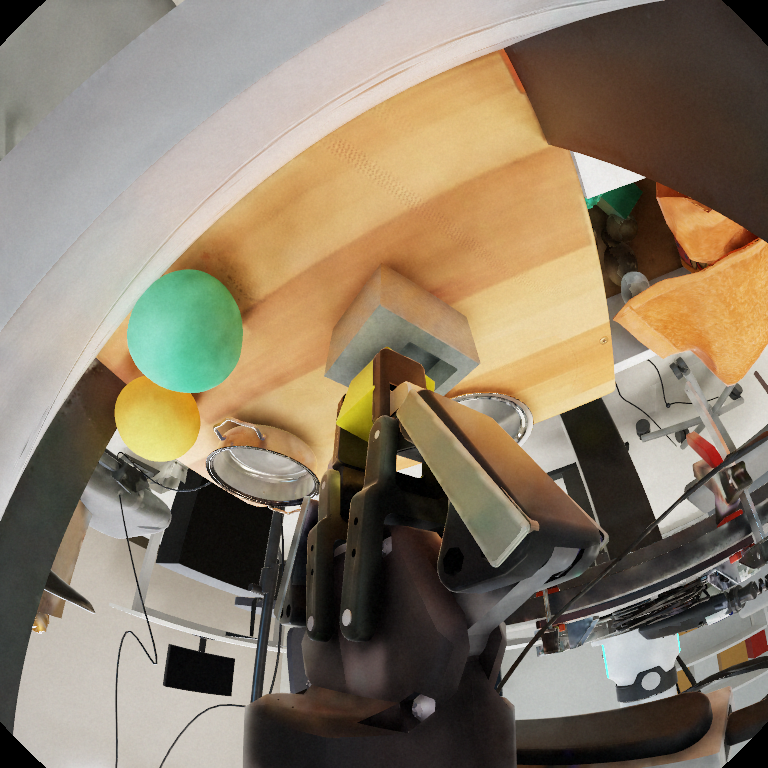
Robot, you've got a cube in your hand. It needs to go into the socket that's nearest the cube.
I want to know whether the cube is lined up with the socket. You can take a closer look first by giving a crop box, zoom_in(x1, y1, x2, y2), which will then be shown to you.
zoom_in(280, 260, 520, 500)
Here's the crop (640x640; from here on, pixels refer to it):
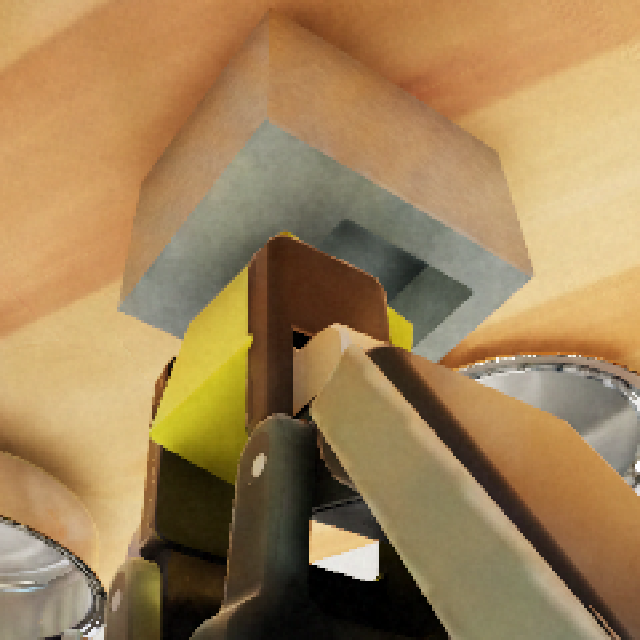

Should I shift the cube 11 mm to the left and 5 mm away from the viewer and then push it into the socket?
Not yet. That move goes the wrong way. Swing the cube's tail end 9 degrees to the right and 6 degrees away from the viewer, pivoting on its leading end. Twist it 3 degrees anticlockwise, as seen from its tail end. Shift the cube 11 mm to the right and 5 mm away from the viewer. Then push it straight in.

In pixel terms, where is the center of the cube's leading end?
[299, 323]

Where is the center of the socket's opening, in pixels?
[361, 307]

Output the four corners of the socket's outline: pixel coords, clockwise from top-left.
[344, 217], [476, 291], [374, 383], [247, 322]

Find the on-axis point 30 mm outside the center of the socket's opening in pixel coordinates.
[371, 433]

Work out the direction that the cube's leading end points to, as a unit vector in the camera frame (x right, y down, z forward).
[0.16, -0.63, 0.76]

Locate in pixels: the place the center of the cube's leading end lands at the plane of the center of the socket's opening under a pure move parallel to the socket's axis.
[298, 292]

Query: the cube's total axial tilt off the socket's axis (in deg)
10
